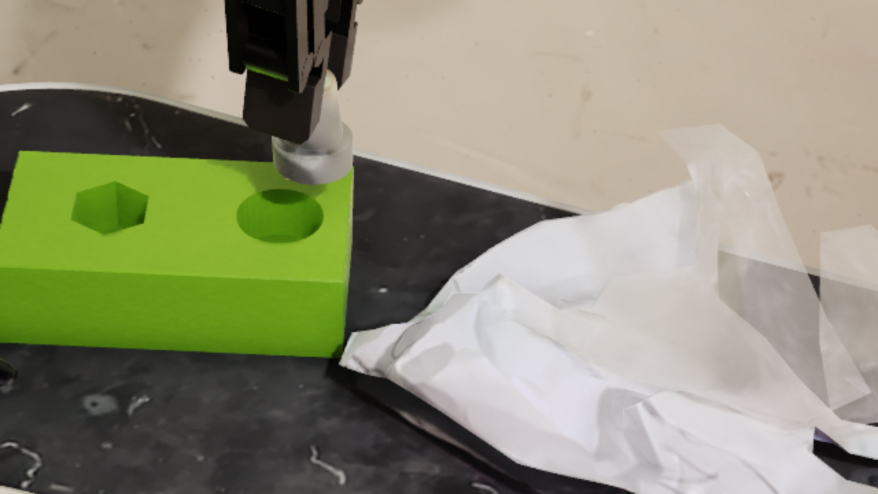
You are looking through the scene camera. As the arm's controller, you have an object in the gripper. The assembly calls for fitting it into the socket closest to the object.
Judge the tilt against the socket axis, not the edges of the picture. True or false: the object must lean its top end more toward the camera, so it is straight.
True
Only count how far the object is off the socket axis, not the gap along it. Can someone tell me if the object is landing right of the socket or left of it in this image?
It's landing right of it.
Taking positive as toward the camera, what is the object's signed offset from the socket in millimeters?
+4 mm
